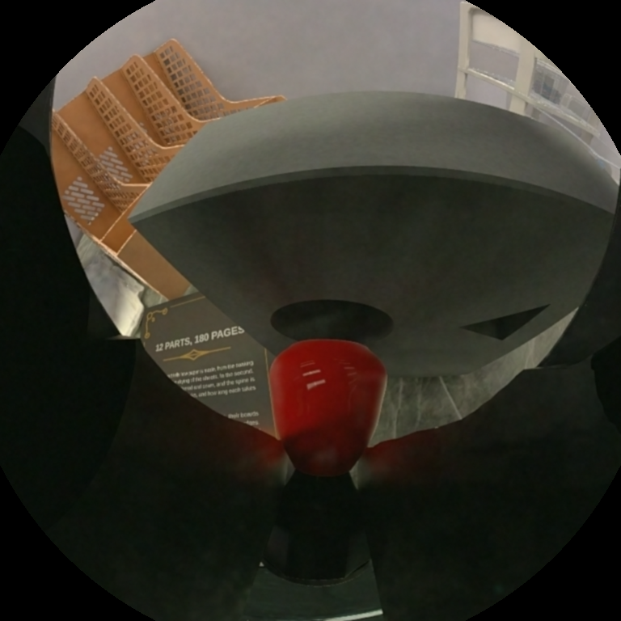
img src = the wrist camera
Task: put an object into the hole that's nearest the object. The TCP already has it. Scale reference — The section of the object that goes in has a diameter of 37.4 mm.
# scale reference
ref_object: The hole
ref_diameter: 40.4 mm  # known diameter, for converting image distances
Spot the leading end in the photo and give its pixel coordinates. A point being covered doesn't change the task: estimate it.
(329, 344)
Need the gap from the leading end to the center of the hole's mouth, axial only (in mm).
4 mm
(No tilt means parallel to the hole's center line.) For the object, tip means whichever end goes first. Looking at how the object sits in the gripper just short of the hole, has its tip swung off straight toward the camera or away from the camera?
Its tip has swung 6° toward the camera.
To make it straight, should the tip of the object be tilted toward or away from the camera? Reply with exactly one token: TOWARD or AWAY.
AWAY
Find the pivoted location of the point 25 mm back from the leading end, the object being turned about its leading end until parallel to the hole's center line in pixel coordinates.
(324, 420)
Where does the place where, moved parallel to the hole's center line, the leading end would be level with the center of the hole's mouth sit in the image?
(330, 331)
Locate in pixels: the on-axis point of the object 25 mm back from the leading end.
(325, 420)
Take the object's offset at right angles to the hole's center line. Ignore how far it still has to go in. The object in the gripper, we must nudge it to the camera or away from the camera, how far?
To the camera, 3 mm.
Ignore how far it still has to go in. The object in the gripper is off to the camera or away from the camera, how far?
Away from the camera, 3 mm.
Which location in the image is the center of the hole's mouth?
(331, 328)
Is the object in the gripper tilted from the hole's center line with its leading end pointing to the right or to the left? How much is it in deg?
Left, 1 degree
